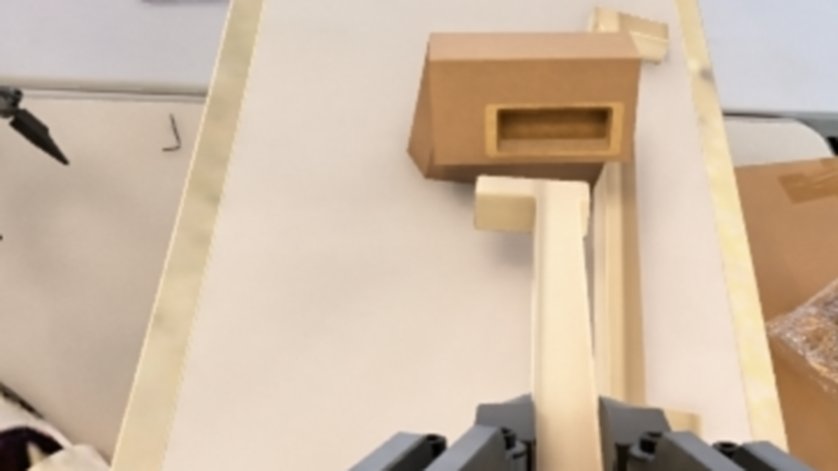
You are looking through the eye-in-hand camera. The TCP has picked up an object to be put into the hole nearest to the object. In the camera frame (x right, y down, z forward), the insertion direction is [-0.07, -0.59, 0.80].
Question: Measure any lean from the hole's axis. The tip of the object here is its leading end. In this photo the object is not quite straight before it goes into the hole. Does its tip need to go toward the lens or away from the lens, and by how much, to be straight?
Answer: Toward the lens, 5°
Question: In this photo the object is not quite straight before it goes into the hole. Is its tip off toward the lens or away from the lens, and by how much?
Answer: Away from the lens, 5°
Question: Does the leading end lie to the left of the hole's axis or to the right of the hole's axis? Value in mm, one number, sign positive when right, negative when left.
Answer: -13.3
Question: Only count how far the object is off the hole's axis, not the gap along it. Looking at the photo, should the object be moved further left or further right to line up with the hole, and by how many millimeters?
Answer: Further right, 13.3 mm
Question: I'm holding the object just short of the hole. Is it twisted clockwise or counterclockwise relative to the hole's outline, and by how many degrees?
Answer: Clockwise, 3 degrees.
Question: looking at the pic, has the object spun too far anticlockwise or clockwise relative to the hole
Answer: clockwise
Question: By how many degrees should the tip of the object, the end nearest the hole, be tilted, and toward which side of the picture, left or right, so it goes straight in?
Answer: 4° to the left
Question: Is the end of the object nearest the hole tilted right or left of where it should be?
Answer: right
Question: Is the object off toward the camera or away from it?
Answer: away
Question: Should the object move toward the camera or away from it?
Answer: toward
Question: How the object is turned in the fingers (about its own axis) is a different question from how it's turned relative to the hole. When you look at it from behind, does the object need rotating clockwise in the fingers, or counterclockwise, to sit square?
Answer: counterclockwise
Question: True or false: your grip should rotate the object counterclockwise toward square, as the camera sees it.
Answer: True
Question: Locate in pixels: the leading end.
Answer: (531, 197)
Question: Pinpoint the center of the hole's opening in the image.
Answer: (554, 130)
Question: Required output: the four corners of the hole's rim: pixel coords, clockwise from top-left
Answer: (496, 108), (613, 106), (609, 150), (496, 152)
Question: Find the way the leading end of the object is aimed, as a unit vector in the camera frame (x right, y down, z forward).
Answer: [0.01, -0.54, 0.84]
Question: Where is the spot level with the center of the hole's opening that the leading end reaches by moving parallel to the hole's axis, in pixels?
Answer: (529, 179)
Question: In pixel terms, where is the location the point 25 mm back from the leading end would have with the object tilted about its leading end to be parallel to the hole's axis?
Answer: (536, 229)
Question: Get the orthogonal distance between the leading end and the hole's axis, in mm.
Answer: 23.1 mm
